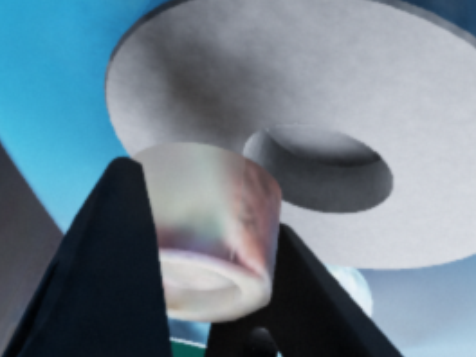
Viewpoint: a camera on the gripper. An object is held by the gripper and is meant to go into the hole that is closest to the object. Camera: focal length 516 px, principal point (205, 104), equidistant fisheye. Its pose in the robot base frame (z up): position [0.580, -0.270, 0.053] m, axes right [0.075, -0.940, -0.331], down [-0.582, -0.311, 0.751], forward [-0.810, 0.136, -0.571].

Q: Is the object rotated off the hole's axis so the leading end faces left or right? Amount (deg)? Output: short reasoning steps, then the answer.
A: Leading end at (202, 190)
10 mm back along its center line: (189, 256)
If it were straight, that would be at (176, 254)
The difference has a component of 13.7 px right
At about 7.8 px/mm, that's 13.7 / 7.8 = 1.8 mm
Its tail end leans asin(1.8 / 10) = 10° that way, so its leading end points left
Answer: left, 10°
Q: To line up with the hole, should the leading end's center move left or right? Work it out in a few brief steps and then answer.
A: Leading end at (202, 190), hole at (315, 173)
Gap along the axis ≈ 8.3 mm
Pushed straight in, it lands at (221, 142)
Its miss has a component of 99.6 px left
Scale that way ≈ 6.92 px/mm
Offset = 99.6 / 6.92 = 14.4 mm
Answer: right
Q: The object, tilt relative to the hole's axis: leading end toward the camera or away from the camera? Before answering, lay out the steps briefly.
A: Leading end at (202, 190)
10 mm back along its center line: (189, 256)
If it were straight, that would be at (176, 254)
The difference has a component of 1.9 px toward the camera
At about 2.54 px/mm, that's 1.9 / 2.54 = 0.7 mm
Its tail end leans asin(0.7 / 10) = 4° that way, so its leading end points away from the camera
Answer: away
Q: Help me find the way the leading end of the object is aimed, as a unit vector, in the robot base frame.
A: [-0.08, 0.17, -0.98]
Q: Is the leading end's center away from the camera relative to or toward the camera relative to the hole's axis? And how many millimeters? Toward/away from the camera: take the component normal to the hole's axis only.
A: toward, 0.1 mm
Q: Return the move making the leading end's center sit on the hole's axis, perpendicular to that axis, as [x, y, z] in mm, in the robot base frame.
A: [0.1, -14.4, 0.0]
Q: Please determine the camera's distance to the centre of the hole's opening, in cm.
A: 7.5 cm
